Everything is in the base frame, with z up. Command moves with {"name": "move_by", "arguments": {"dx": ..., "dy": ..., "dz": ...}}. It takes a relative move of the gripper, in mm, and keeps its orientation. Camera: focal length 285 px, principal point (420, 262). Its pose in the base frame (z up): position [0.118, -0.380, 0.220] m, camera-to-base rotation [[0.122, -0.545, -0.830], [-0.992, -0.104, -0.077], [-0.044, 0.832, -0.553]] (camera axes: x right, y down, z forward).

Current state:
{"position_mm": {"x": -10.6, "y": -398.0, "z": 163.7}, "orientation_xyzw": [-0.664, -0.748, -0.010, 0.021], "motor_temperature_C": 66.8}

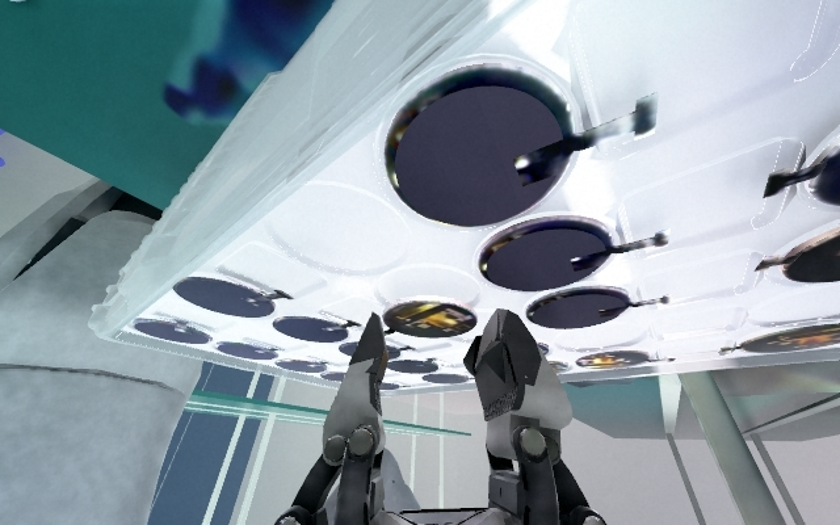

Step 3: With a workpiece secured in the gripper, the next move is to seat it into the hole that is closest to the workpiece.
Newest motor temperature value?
66.8 C
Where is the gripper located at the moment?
{"x": -10.6, "y": -398.0, "z": 163.7}
